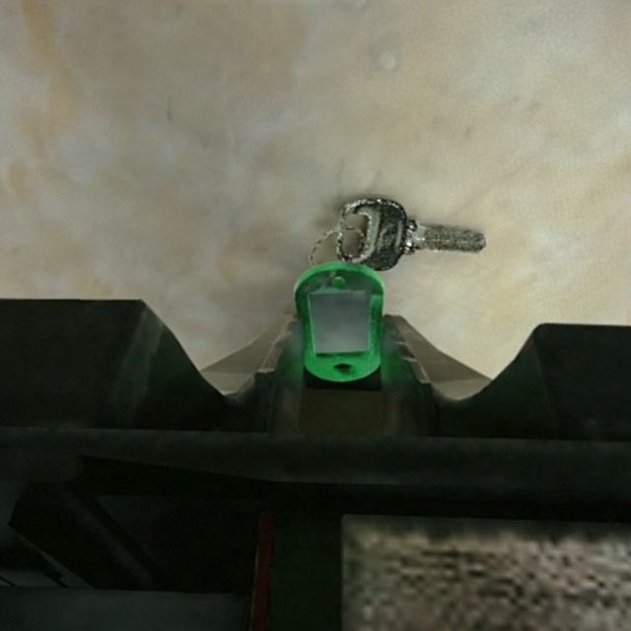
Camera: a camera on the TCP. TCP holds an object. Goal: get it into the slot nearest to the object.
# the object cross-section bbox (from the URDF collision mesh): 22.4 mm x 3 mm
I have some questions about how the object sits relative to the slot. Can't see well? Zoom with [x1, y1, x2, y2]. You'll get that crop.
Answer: [240, 240, 420, 420]
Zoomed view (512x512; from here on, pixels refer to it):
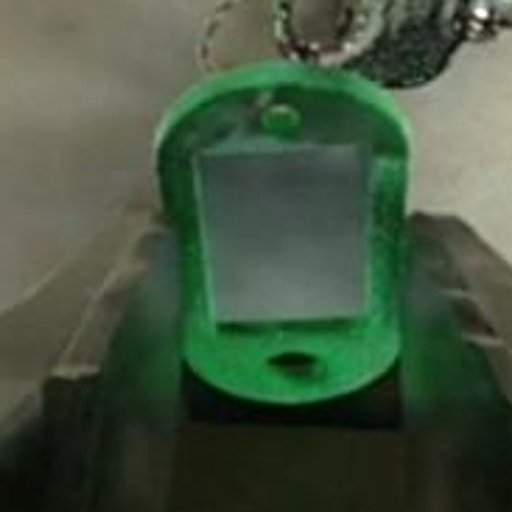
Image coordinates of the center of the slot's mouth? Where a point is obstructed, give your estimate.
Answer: (291, 408)
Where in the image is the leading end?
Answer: (294, 393)
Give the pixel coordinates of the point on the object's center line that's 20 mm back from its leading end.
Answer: (288, 281)
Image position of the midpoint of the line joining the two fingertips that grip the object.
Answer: (289, 196)
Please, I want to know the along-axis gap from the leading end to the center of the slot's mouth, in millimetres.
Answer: 2.8 mm
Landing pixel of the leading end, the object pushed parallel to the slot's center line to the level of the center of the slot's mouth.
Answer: (295, 405)
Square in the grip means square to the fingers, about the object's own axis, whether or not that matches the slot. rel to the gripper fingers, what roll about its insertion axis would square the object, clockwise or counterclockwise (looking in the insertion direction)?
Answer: clockwise
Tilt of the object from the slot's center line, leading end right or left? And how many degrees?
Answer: left, 1°
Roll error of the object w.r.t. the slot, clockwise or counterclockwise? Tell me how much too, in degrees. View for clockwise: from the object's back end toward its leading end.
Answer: counterclockwise, 6°
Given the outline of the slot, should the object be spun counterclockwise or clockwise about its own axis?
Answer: clockwise
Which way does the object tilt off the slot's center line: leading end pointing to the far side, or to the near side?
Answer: near side
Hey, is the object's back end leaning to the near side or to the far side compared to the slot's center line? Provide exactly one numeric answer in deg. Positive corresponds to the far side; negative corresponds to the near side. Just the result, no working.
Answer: 5
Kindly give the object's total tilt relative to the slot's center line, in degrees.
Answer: 5°
